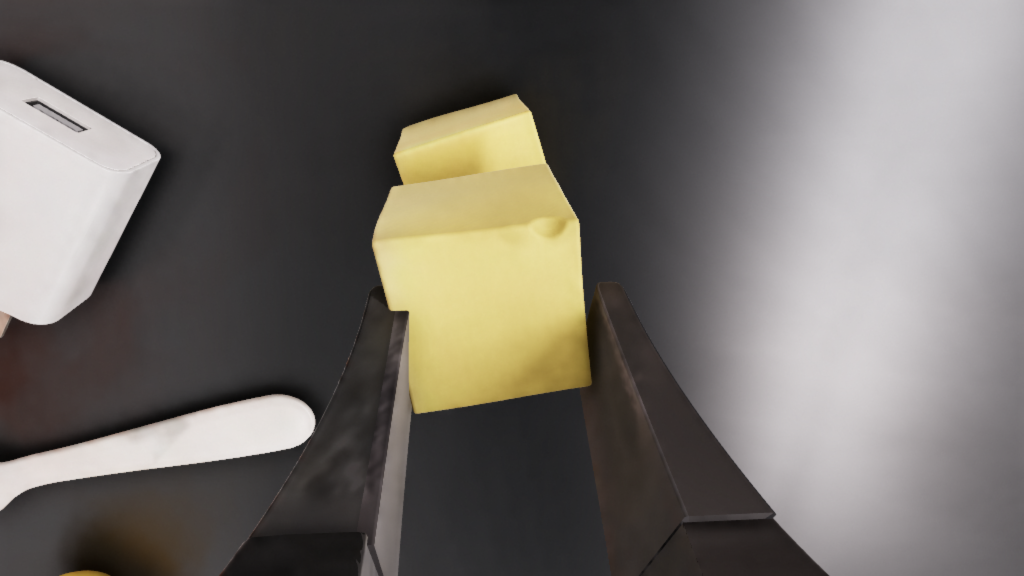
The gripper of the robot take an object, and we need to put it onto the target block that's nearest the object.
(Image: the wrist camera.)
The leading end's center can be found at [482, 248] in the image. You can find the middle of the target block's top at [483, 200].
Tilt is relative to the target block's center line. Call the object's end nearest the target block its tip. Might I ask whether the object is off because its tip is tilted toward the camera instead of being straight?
Yes
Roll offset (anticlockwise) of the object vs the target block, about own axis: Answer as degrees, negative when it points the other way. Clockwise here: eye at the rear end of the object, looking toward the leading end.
-7
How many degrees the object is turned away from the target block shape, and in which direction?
7° clockwise
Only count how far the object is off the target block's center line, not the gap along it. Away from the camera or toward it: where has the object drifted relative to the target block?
Away from it
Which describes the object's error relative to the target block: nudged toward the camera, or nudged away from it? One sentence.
It's nudged away from the camera.
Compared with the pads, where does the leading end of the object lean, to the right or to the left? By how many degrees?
0°
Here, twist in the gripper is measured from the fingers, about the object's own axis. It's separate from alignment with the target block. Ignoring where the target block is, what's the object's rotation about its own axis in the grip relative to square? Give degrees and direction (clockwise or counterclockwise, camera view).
10° counterclockwise
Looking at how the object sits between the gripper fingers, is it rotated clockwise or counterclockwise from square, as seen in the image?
Counterclockwise
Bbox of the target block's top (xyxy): [391, 110, 567, 282]
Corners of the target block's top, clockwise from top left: [391, 152], [532, 110], [567, 245], [438, 282]
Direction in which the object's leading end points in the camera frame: [-0.08, -0.43, 0.90]
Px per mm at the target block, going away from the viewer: 4.0
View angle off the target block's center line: 15°
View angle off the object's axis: 22°
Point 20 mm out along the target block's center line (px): [485, 225]
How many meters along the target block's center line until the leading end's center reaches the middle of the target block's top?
Hard to tell when looking along the axis: about 0.0120 to 0.0280 m. A look from the side would help.
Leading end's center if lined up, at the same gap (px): [485, 220]
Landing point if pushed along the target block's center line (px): [480, 226]
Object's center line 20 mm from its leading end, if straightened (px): [485, 282]
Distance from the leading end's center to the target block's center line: 0.0066 m
